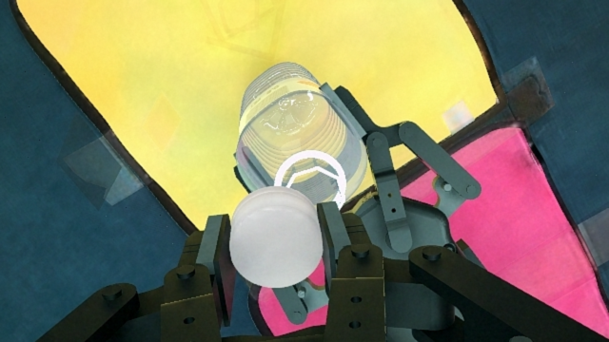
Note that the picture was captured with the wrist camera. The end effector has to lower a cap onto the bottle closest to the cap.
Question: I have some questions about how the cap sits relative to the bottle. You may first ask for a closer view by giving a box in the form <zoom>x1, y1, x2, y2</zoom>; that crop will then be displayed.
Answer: <zoom>150, 70, 370, 290</zoom>
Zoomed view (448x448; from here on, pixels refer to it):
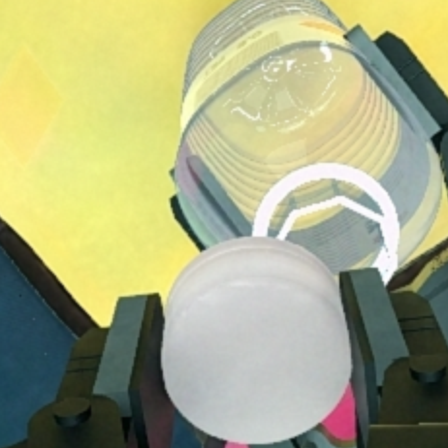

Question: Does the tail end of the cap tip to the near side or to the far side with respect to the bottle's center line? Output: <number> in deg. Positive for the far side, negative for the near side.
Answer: 5

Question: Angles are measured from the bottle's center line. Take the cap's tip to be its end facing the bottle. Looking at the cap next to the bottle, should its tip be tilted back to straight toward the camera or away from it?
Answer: Its tip should be tilted back away from the camera.

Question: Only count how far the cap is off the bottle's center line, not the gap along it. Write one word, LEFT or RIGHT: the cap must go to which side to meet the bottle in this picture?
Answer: RIGHT

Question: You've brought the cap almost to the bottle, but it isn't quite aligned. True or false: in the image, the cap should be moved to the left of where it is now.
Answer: False

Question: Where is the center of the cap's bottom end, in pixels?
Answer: x=255, y=317

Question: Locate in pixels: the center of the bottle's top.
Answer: x=333, y=259

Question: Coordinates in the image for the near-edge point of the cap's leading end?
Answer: x=235, y=237

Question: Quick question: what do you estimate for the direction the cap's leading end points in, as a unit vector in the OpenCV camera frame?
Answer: [-0.07, -0.39, 0.92]

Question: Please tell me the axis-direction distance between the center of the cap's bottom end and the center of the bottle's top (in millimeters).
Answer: 26.5

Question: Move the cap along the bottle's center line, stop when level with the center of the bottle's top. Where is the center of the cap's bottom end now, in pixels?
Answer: x=249, y=265
